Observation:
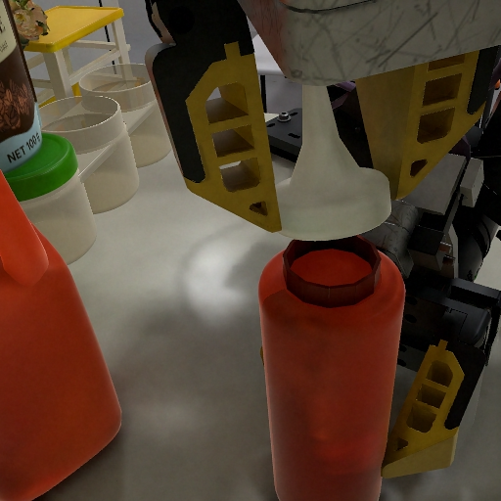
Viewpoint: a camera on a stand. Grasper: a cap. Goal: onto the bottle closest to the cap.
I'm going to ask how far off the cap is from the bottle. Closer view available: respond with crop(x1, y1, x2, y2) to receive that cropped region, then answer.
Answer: crop(180, 40, 450, 310)
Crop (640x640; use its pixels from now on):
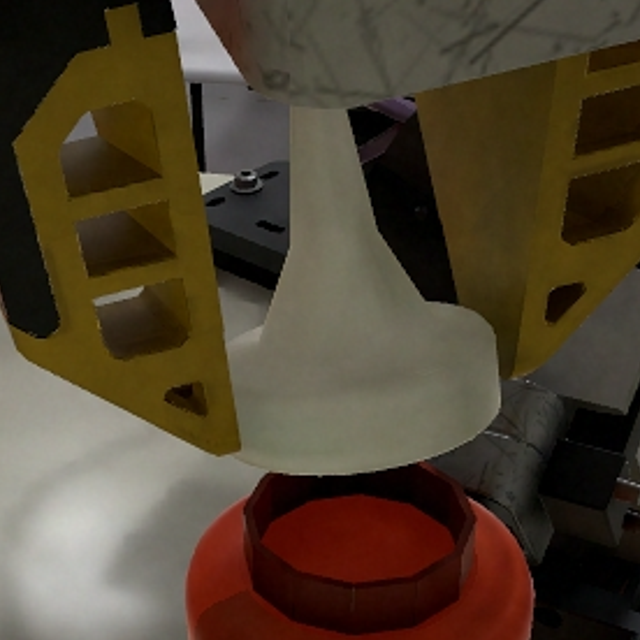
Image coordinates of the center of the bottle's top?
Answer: (358, 513)
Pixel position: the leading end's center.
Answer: (358, 423)
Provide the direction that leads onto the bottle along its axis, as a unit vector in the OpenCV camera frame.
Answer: [0.07, 0.79, 0.61]
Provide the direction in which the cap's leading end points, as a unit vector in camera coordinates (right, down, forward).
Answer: [0.17, 0.91, 0.38]
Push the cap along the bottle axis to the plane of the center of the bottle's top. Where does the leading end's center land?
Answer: (355, 505)
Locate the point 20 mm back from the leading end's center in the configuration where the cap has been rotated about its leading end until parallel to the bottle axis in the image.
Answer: (361, 301)
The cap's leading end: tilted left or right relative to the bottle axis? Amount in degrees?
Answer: 8 degrees right
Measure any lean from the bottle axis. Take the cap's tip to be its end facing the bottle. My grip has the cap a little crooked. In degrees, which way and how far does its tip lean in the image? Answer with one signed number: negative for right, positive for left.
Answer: -8°
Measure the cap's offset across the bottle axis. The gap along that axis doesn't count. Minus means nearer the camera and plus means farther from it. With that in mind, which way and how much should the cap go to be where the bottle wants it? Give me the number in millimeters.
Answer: -1.9 mm
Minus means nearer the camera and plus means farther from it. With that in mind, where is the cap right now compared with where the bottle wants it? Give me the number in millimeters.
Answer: +1.9 mm
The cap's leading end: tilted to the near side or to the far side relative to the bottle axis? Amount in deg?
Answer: 14 degrees to the near side
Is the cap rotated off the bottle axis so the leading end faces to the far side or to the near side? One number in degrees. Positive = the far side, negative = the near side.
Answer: -14
